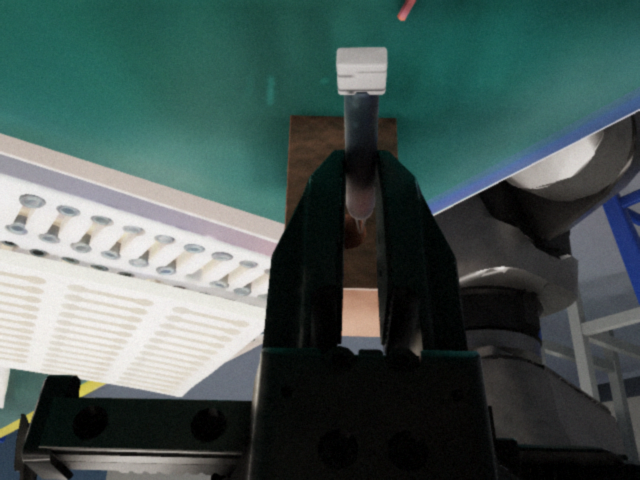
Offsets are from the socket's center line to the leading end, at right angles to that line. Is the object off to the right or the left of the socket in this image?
The right

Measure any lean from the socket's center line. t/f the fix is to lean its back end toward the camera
false

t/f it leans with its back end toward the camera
true

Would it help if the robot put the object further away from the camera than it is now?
Yes

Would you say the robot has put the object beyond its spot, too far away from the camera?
No

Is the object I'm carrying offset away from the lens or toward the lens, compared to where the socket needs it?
It's offset toward the lens.

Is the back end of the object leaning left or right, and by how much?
Left, 3°
